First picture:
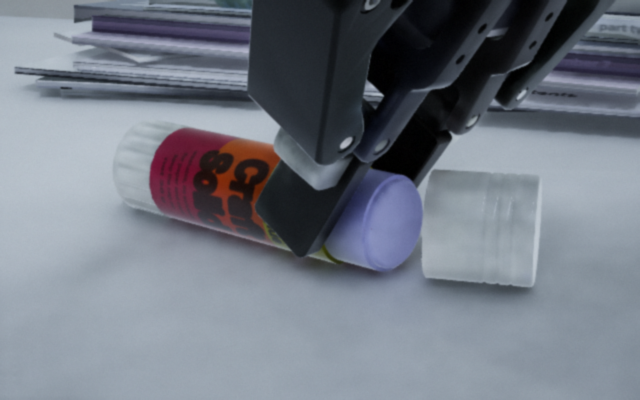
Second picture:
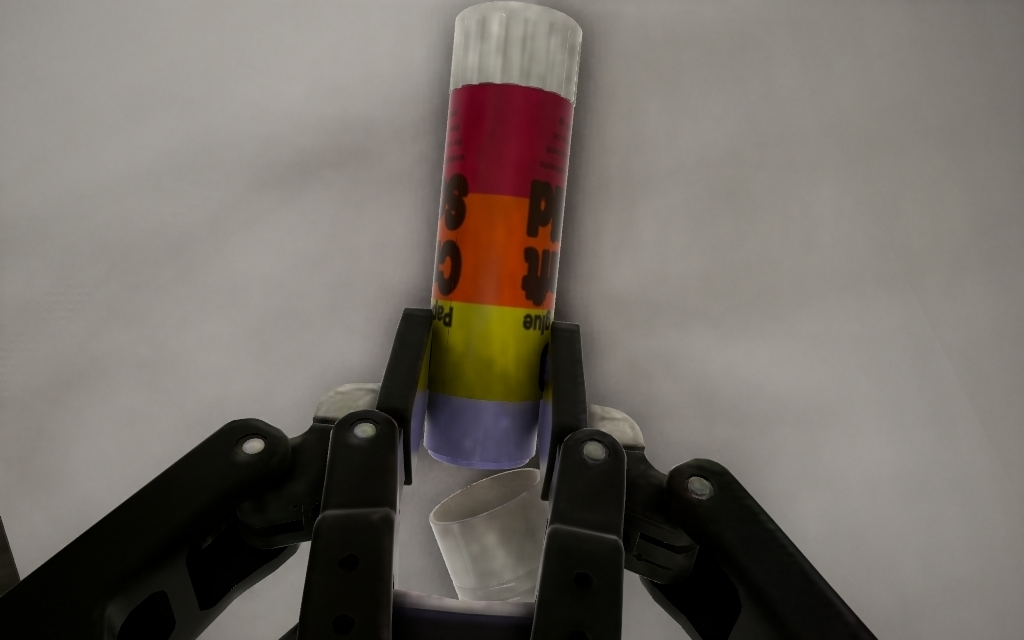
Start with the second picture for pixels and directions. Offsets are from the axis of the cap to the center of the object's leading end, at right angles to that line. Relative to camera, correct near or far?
Near
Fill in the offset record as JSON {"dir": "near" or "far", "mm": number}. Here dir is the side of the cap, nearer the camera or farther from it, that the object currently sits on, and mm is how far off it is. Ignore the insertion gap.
{"dir": "far", "mm": 1.4}
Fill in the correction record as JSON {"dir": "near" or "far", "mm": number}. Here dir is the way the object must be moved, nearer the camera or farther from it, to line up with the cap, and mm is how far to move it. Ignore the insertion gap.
{"dir": "near", "mm": 1.4}
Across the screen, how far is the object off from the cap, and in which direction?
1.7 mm to the right
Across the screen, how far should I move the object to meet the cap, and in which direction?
1.7 mm to the left
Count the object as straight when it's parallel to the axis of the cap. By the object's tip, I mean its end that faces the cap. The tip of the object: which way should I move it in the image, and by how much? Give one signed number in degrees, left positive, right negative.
-26°
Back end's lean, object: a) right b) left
a
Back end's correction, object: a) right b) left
b
